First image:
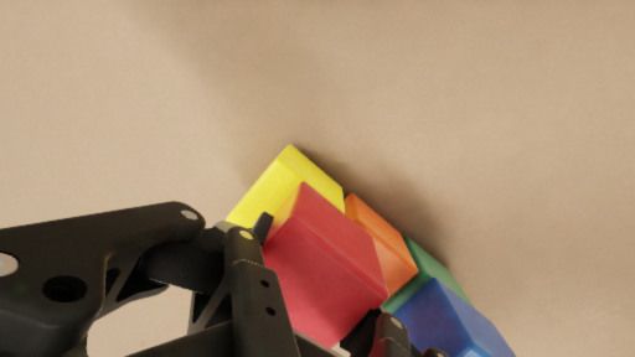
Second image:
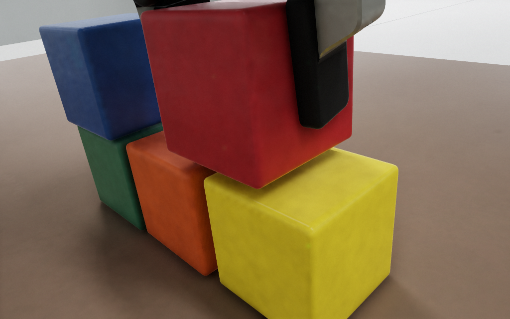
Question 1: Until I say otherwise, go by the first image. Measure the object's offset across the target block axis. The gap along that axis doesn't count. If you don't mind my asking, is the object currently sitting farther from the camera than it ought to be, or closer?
farther
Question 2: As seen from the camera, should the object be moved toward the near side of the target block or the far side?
near
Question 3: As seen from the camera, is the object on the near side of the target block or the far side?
far
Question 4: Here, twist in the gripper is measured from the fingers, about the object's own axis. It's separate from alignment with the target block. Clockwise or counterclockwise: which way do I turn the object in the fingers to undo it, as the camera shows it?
counterclockwise
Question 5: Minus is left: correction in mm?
-17 mm
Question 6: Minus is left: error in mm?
17 mm
